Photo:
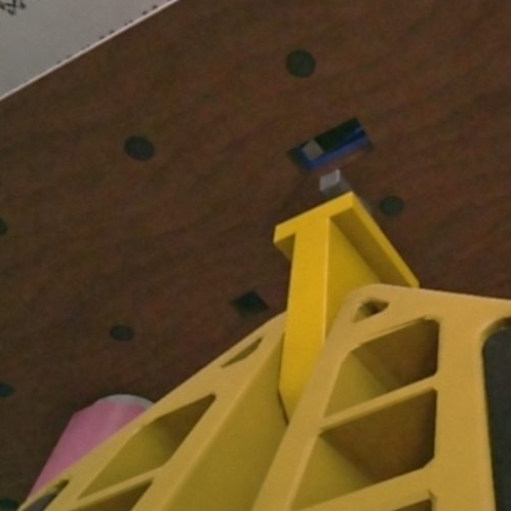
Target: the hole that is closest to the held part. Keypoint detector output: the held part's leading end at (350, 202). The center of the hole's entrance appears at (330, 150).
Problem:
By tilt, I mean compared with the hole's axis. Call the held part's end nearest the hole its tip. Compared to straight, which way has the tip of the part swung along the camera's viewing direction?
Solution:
Toward the camera
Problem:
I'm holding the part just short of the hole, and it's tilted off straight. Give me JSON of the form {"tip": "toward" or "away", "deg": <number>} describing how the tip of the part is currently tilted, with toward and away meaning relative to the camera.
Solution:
{"tip": "toward", "deg": 5}
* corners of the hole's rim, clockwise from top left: (285, 152), (355, 117), (375, 149), (307, 182)
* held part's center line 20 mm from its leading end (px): (351, 277)
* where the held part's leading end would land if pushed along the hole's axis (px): (351, 149)
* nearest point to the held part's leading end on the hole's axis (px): (326, 203)
